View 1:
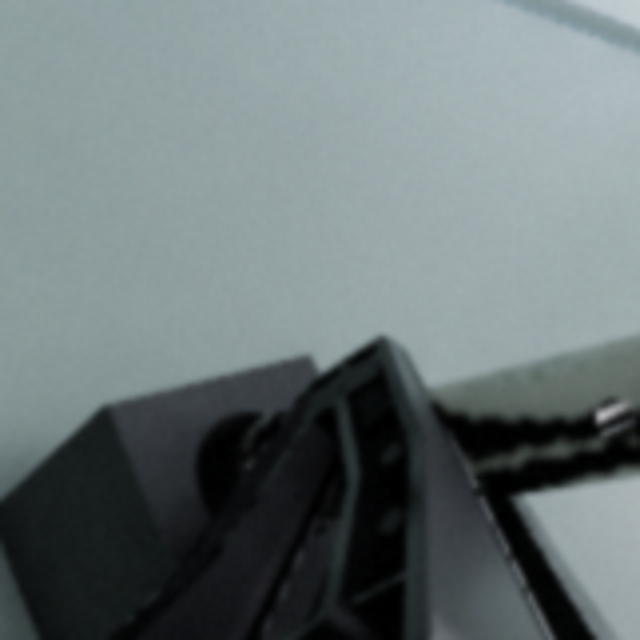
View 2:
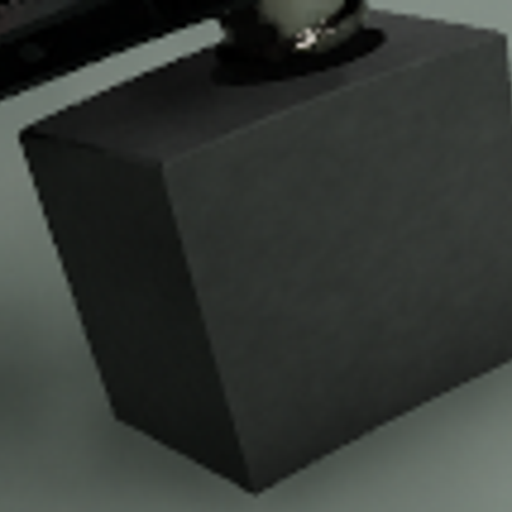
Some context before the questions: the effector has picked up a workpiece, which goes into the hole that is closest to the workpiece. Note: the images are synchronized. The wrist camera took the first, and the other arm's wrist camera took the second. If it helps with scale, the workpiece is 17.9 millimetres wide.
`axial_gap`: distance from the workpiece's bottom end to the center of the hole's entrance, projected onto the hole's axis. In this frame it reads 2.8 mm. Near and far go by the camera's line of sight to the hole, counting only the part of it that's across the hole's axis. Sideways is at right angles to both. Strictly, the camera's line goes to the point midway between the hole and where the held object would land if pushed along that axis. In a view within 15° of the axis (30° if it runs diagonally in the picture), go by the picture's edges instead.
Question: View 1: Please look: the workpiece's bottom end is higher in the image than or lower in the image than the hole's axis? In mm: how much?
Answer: Lower, 1.3 mm
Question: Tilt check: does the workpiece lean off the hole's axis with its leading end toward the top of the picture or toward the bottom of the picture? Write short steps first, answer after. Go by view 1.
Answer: Leading end at (286, 477)
50 mm back along its center line: (581, 417)
If it were straight, that would be at (543, 320)
The difference has a component of 102.7 px toward the bottom of the picture
At about 9.62 px/mm, that's 102.7 / 9.62 = 10.7 mm
Its back end leans asin(10.7 / 50) = 12° that way, so its leading end points toward the top of the picture
So: Up
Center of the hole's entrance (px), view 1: (261, 481)
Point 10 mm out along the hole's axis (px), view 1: (300, 457)
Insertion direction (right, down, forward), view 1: [-0.54, 0.30, 0.78]
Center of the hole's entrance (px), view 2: (296, 54)
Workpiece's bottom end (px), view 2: (296, 39)
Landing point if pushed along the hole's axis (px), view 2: (300, 58)
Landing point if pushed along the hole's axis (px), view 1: (275, 483)
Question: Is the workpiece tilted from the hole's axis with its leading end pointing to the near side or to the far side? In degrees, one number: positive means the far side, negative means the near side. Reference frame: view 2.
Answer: 7
